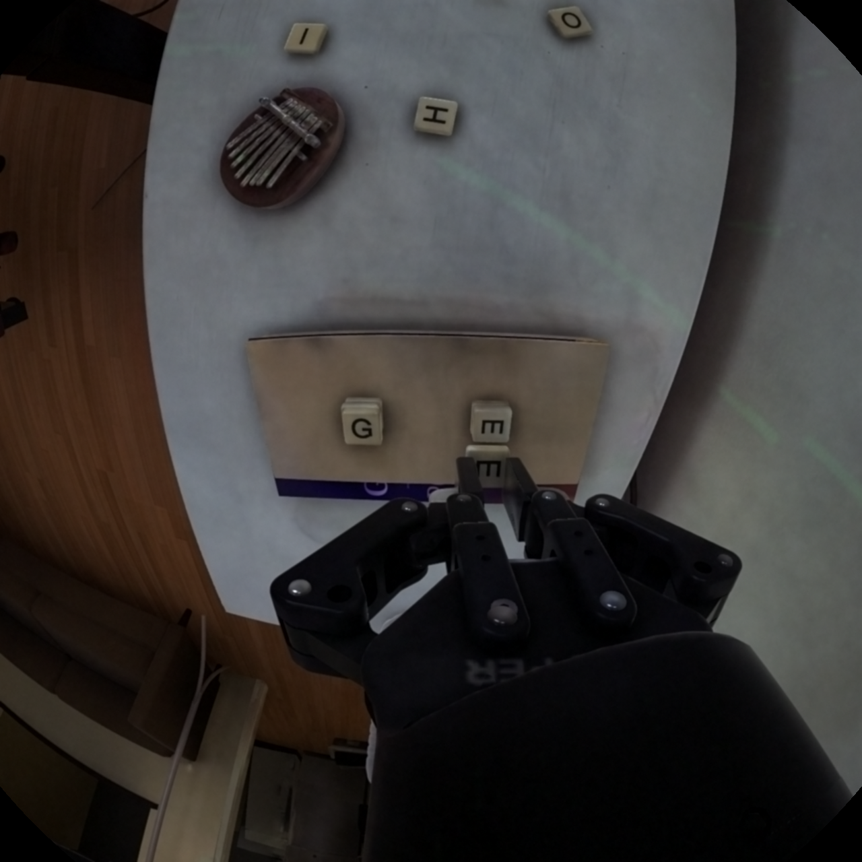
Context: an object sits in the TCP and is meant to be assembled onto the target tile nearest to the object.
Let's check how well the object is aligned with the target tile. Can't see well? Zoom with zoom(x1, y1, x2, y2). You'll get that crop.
zoom(430, 380, 540, 490)
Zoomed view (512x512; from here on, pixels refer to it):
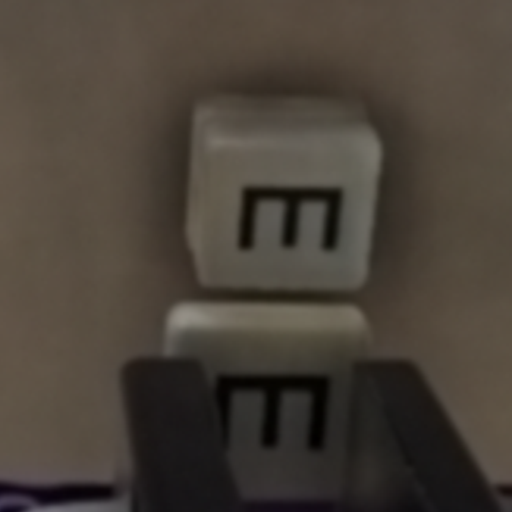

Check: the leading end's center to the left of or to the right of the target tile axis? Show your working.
Leading end at (259, 394), target tile at (289, 218)
Gap along the axis ≈ 27.2 mm
Pushed straight on, it lands at (234, 254)
Its miss has a component of 61.2 px to the left
Scale that way ≈ 9.02 px/mm
Offset = 61.2 / 9.02 = 6.8 mm
=> left

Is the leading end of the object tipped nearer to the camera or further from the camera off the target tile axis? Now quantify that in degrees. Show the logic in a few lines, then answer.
If it were straight, the object would be seen about 36° from end-on
It's seen about 24° from end-on
Its back end leans 36 - 24 = 12° nearer to the camera, so its leading end points further from the camera
=> 12° further

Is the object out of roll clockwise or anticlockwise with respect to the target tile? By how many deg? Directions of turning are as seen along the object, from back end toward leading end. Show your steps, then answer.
Across its leading end, its midline runs from (161, 393) to (354, 395)
Matched to the target tile, that would run from (161, 394) to (354, 393)
So it's rolled about 1° clockwise
=> 1° clockwise

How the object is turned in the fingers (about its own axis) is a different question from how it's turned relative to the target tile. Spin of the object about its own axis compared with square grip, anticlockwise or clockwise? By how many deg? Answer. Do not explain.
1° clockwise

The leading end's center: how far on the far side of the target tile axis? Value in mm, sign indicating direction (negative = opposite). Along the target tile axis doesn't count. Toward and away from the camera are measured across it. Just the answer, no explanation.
3.0

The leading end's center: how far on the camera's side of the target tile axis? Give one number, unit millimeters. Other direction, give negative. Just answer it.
-3.0
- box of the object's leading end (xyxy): [156, 301, 363, 482]
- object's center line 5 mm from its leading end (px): (266, 414)
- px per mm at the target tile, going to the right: 9.0
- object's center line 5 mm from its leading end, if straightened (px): (264, 423)
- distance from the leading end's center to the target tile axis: 7.4 mm
